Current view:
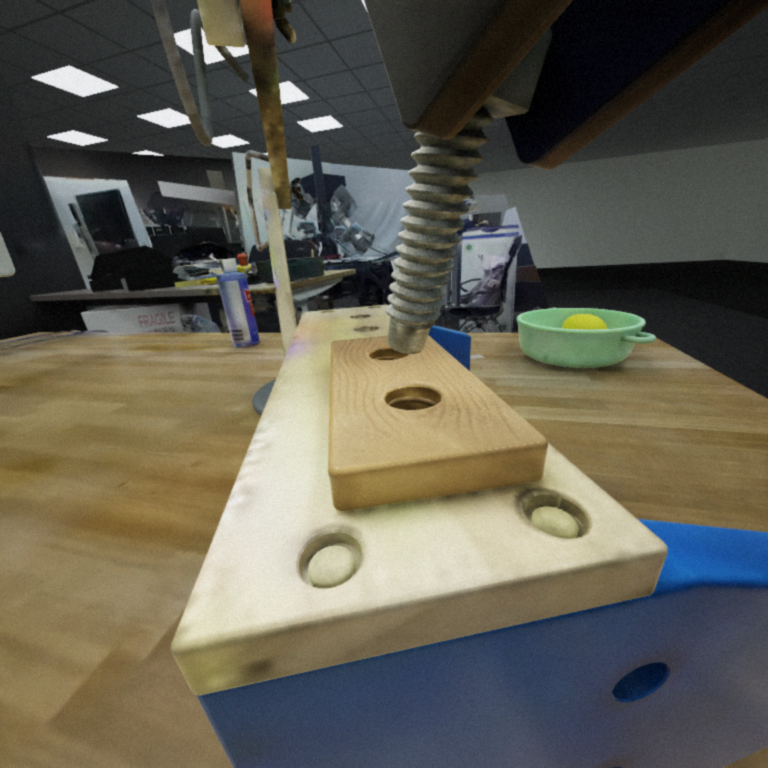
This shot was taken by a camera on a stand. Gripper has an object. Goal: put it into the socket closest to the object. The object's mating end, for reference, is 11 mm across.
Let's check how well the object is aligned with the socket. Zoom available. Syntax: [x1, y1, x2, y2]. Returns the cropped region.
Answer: [250, 50, 660, 460]
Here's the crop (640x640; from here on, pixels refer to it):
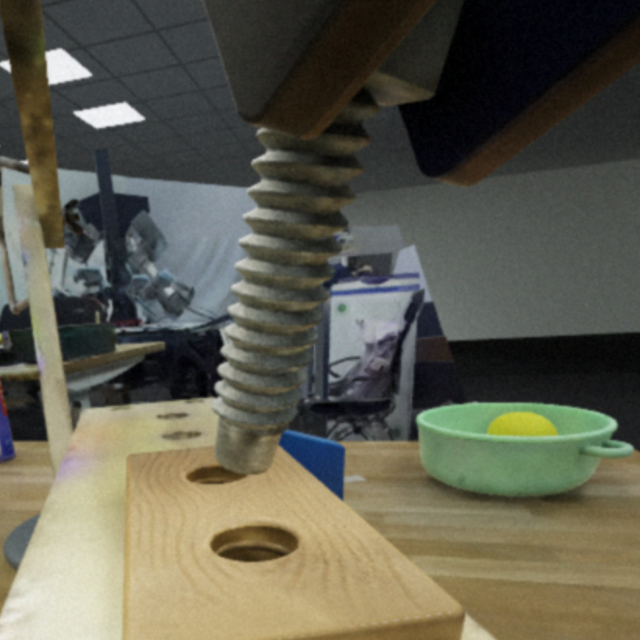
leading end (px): (242,461)
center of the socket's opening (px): (253,541)
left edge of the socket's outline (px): (209,542)
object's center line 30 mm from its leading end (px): (294,223)
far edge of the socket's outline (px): (252,523)
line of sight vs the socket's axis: 65.1°
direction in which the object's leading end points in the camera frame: [-0.15, 0.80, 0.58]
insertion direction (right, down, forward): [0.06, 0.92, 0.38]
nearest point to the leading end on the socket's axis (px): (251,458)
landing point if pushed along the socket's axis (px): (245,544)
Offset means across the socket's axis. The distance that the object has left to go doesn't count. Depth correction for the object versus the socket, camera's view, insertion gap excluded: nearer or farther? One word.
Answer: farther
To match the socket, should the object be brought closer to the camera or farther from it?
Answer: Farther
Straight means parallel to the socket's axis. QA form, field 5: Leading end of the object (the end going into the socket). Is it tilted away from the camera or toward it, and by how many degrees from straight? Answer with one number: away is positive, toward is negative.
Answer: 12.6°
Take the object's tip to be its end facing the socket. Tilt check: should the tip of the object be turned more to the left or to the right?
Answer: right
